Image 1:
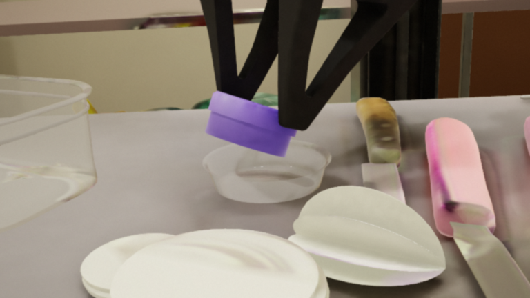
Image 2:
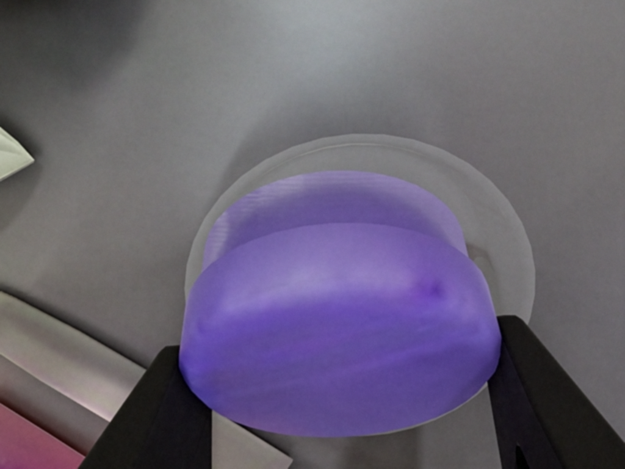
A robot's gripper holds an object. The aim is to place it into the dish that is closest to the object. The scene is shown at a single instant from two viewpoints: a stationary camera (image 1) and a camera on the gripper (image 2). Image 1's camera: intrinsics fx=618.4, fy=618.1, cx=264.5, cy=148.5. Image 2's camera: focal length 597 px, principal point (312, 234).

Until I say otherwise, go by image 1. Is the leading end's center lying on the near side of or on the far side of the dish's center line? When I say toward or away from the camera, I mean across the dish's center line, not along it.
Near side

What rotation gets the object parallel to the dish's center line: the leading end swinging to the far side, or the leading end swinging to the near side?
Far side

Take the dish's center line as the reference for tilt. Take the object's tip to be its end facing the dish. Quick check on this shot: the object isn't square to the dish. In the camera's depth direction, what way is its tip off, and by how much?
Toward the camera, 15°

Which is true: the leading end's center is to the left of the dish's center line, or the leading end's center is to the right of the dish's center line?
Left

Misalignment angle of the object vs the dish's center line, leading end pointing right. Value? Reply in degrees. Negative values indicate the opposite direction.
-20

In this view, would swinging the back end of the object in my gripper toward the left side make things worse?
No
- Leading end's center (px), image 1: (245, 144)
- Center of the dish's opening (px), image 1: (266, 158)
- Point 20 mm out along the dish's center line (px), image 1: (264, 117)
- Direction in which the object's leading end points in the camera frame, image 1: [-0.30, 0.95, 0.06]
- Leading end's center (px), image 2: (333, 262)
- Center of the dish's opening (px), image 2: (358, 302)
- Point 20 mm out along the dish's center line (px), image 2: (367, 376)
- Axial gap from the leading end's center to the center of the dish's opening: 11.3 mm
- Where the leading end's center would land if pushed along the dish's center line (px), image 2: (332, 230)
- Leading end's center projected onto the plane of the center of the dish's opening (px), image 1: (246, 168)

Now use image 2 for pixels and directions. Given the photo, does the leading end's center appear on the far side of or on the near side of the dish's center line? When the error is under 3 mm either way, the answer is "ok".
Near side

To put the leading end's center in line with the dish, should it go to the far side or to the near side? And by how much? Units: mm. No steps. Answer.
14.2 mm to the far side
